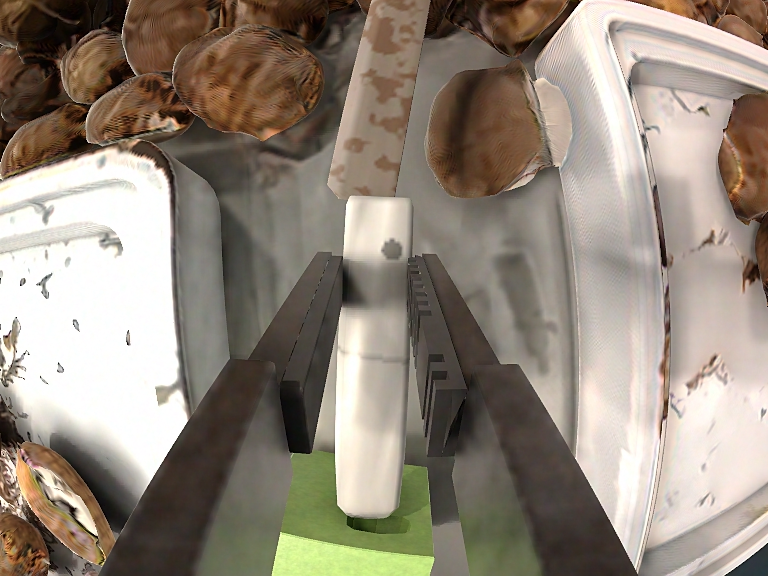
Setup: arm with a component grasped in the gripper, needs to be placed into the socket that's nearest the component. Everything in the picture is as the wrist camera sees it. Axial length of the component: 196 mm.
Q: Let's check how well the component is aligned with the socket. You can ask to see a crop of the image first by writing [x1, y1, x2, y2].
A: [230, 276, 530, 576]
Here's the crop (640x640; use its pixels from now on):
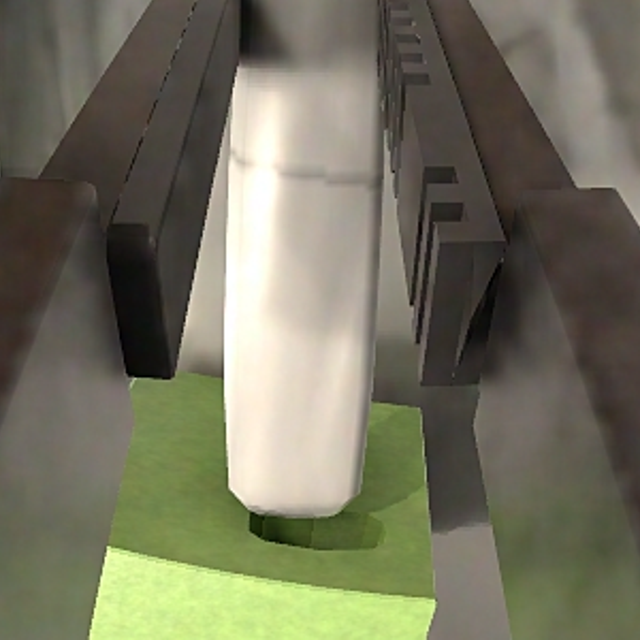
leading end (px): x=293, y=509
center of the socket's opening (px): x=317, y=527
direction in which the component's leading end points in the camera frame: [-0.05, 0.98, 0.17]
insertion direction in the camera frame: [-0.13, 0.99, 0.06]
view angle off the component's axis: 46 deg
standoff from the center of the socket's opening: 1.4 mm
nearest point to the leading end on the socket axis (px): x=318, y=520
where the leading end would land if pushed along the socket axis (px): x=292, y=516
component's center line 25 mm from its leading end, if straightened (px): x=314, y=373
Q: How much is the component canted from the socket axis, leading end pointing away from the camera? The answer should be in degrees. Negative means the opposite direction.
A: +7
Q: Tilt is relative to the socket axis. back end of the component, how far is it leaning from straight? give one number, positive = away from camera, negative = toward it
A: -7°
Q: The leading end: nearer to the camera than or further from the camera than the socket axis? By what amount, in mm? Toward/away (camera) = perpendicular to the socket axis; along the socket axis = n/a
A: further, 1.9 mm
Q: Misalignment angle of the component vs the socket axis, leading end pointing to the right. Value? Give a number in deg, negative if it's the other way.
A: +4
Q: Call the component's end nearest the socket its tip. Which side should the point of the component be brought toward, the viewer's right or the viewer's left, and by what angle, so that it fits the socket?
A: The viewer's left, 4°
